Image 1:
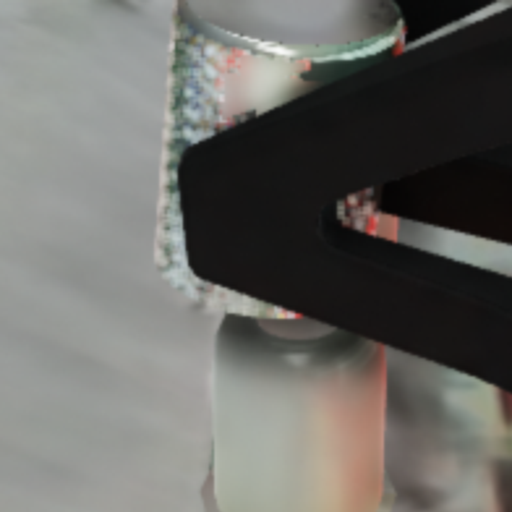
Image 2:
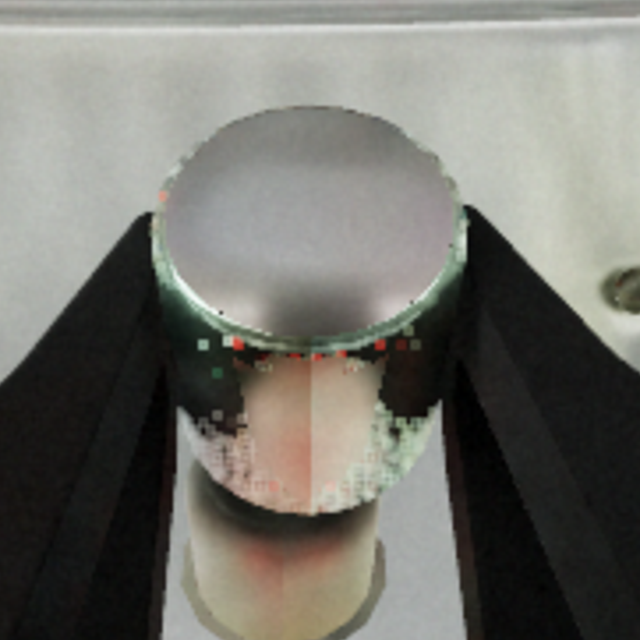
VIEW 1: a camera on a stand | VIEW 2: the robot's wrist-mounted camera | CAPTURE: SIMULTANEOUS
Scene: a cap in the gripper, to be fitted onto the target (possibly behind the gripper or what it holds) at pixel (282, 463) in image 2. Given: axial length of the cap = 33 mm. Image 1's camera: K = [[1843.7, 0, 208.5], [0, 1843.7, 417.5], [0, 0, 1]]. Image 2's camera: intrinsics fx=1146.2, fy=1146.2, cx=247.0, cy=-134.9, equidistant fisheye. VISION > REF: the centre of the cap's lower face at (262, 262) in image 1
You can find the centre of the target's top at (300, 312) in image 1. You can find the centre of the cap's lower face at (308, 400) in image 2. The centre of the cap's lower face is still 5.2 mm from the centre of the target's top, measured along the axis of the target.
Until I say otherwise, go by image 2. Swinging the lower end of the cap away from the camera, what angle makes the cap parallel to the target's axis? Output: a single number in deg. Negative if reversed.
-5
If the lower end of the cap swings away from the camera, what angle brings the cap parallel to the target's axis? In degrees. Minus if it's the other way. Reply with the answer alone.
-5
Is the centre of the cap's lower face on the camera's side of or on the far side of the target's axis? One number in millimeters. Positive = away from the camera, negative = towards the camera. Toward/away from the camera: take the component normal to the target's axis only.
5
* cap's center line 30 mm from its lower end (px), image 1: (288, 22)
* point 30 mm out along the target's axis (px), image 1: (306, 74)
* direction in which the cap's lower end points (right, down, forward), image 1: [-0.08, 0.83, 0.56]
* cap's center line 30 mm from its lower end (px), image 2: (309, 230)
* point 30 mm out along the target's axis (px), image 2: (281, 288)
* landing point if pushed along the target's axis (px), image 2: (307, 426)
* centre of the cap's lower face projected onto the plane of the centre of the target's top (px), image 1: (261, 300)
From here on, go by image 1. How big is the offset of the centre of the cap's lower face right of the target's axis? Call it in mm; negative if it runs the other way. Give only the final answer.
-5
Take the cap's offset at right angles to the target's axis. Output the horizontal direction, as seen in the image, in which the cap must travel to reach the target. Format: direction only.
right
